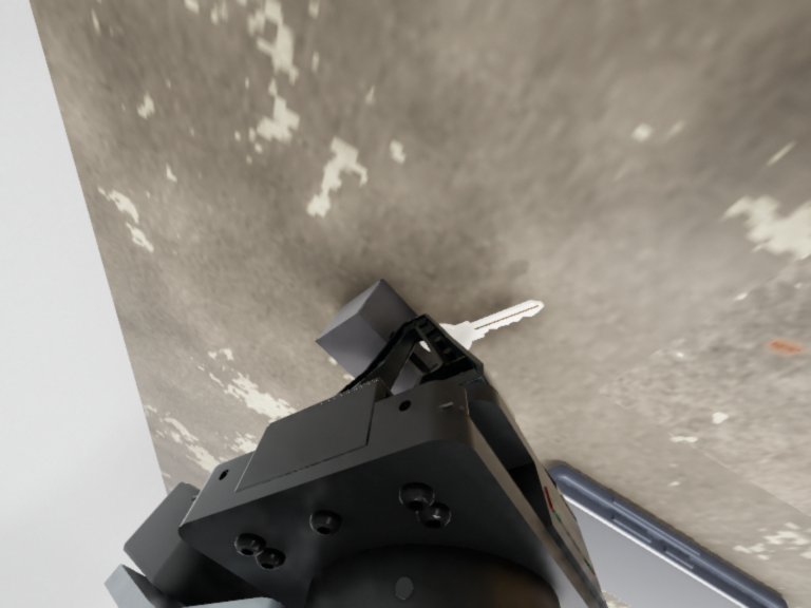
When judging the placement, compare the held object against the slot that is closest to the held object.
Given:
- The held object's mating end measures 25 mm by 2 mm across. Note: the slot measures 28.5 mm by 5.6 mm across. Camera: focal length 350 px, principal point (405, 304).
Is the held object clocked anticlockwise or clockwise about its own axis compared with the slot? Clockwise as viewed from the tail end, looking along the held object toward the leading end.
Anticlockwise
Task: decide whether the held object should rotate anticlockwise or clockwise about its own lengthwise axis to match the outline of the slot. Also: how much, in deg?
17° clockwise
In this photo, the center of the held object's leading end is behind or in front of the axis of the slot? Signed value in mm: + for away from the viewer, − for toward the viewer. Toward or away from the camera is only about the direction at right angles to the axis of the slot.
7.0
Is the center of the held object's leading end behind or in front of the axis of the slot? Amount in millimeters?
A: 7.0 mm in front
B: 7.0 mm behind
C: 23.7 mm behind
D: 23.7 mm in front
B
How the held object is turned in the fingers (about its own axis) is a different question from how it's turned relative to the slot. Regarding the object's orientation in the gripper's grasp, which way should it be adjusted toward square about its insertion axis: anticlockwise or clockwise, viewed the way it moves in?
Clockwise
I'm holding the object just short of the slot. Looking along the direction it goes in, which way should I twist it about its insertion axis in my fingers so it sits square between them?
Clockwise
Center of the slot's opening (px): (410, 354)
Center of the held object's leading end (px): (425, 347)
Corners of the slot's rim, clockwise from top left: (392, 330), (430, 369), (427, 377), (388, 338)
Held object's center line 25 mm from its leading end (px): (465, 332)
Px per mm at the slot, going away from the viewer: 1.4
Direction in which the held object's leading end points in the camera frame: [-0.69, 0.36, 0.63]
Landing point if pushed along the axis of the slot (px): (418, 350)
